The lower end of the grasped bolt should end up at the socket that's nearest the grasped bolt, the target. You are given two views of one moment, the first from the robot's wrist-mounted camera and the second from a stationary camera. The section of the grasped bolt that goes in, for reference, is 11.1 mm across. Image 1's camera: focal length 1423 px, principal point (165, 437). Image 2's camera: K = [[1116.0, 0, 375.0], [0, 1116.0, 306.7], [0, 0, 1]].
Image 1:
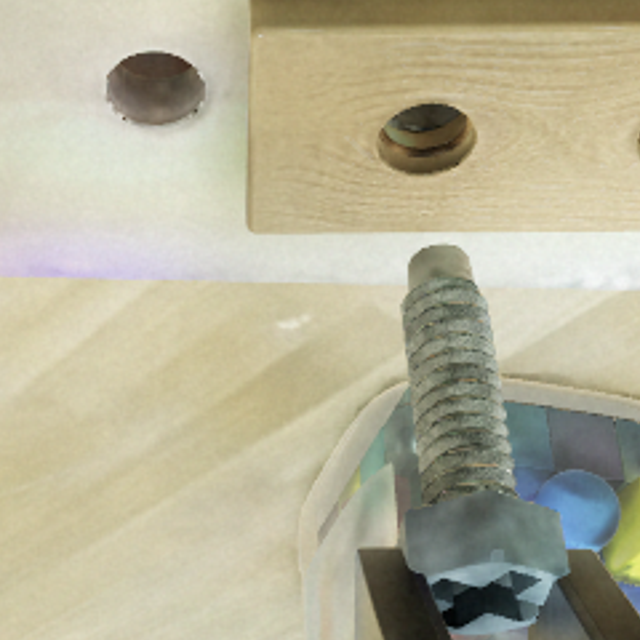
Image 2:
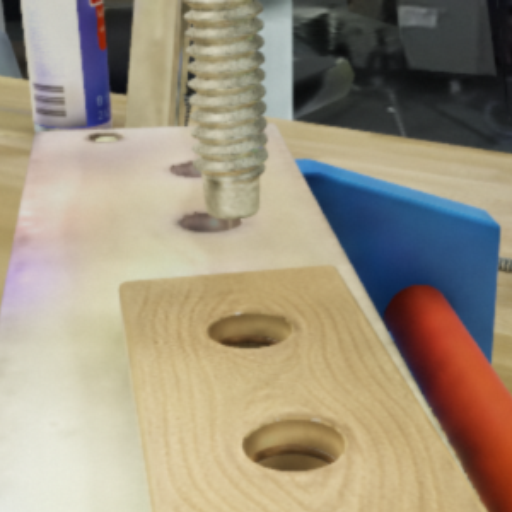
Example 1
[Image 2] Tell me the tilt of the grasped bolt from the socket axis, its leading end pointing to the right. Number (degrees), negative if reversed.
0.7

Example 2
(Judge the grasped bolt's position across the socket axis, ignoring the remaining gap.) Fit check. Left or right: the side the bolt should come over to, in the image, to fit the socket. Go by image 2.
Right

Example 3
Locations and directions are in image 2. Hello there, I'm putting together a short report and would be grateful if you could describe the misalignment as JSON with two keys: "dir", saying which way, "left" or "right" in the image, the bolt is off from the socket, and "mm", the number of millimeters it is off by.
{"dir": "left", "mm": 2}

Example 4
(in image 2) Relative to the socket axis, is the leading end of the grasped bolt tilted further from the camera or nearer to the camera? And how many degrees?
1.2 degrees further

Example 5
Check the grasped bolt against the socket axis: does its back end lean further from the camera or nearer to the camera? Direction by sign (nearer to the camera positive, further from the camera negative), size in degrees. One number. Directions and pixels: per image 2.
1.2
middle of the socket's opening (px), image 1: (426, 141)
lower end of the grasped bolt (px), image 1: (437, 261)
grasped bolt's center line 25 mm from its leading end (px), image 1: (458, 415)
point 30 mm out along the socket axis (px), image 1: (444, 305)
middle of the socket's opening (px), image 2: (250, 329)
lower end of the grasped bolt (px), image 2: (232, 211)
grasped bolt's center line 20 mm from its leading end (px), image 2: (226, 84)
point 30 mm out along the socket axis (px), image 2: (245, 151)
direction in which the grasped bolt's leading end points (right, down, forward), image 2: [-0.01, 0.90, 0.43]
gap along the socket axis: 20 mm
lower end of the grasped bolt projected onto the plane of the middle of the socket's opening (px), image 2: (236, 331)
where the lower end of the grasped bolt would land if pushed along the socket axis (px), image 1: (426, 152)
